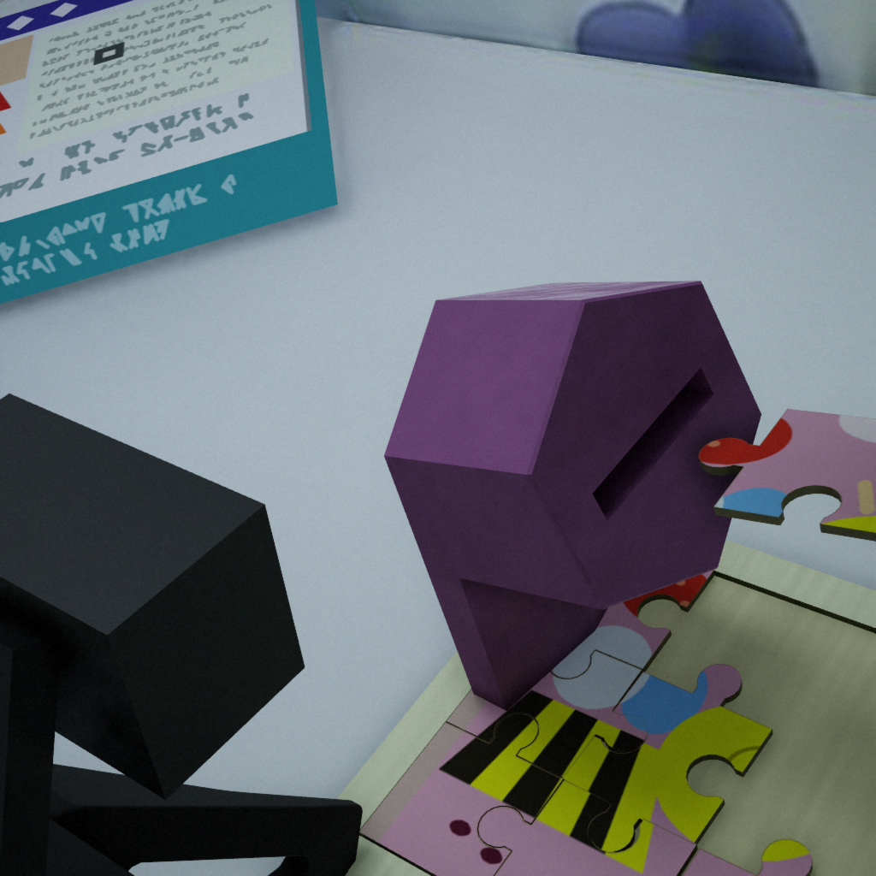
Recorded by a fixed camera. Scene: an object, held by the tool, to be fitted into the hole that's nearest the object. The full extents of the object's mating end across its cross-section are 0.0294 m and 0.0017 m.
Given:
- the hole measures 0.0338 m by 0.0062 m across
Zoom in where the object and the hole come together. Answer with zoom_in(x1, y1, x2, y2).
zoom_in(396, 250, 876, 730)
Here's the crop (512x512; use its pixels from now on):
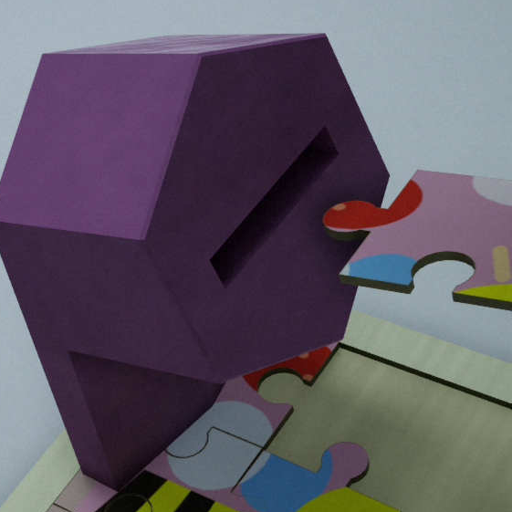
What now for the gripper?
Tilt the object's tail end 13.3° toward the camera, pivoting on its leading end. Turn it 6.6° counterclockwise, as seen from its tail end. Shift the object 9.0 mm toward the camera. Then slide it straight in.
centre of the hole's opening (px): (276, 205)
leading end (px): (325, 217)
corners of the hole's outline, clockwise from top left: (325, 125), (338, 154), (225, 289), (209, 259)
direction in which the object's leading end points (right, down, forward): [-0.80, -0.11, 0.59]
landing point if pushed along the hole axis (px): (311, 215)
